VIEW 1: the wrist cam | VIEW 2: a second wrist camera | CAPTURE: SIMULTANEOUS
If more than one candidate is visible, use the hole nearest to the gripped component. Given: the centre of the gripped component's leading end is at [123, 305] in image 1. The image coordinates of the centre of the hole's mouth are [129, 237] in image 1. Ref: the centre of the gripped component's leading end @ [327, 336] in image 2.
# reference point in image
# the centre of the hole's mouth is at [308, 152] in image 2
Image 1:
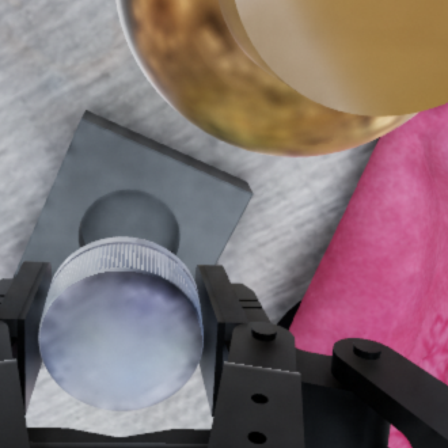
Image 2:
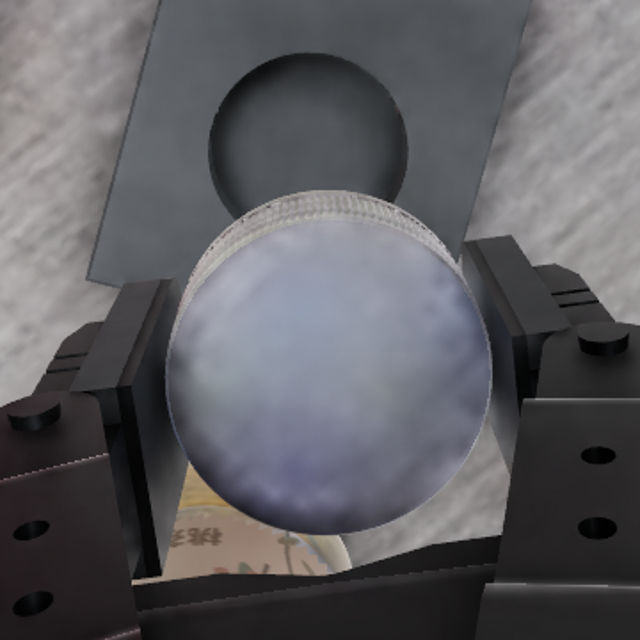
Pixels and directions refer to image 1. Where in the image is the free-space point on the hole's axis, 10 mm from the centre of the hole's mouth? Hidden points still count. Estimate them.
[128, 248]
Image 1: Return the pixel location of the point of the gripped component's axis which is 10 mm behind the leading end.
[122, 326]
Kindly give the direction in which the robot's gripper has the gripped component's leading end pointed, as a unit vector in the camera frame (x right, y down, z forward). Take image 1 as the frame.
[-0.01, -0.30, 0.95]
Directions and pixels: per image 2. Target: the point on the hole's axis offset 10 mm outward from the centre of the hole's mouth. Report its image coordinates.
[310, 159]
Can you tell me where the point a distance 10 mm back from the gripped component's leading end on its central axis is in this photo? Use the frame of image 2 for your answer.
[329, 359]
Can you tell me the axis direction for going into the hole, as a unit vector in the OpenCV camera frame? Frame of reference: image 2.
[-0.08, -0.08, 0.99]
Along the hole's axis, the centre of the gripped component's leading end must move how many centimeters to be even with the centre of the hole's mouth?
7.9 cm
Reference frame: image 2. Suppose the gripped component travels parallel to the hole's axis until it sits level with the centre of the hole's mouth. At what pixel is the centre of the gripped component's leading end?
[312, 220]
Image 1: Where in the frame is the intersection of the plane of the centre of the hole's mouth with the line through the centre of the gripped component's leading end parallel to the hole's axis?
[132, 204]
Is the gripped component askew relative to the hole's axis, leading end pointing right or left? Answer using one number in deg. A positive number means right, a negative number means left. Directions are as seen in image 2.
1
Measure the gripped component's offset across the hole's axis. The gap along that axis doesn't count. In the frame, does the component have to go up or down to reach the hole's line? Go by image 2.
It has to go up in the frame.
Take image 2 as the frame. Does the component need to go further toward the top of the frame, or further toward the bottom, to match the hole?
Further toward the top
